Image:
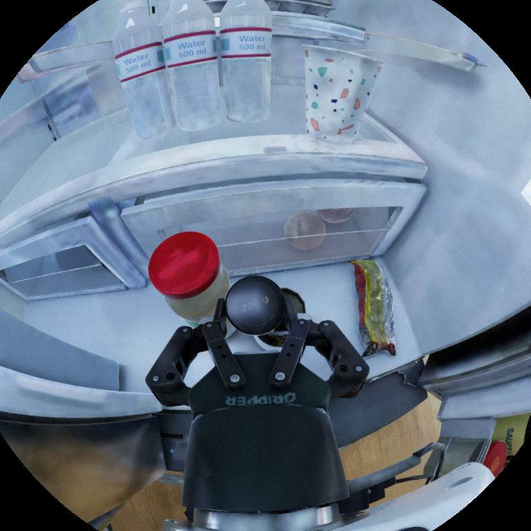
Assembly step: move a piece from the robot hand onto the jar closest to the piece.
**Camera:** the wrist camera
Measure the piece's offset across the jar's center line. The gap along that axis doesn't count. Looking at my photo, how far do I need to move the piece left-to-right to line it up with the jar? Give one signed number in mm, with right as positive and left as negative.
+27.9 mm

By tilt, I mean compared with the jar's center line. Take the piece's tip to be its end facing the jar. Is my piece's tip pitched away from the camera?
Yes.

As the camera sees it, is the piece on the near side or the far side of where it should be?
the near side
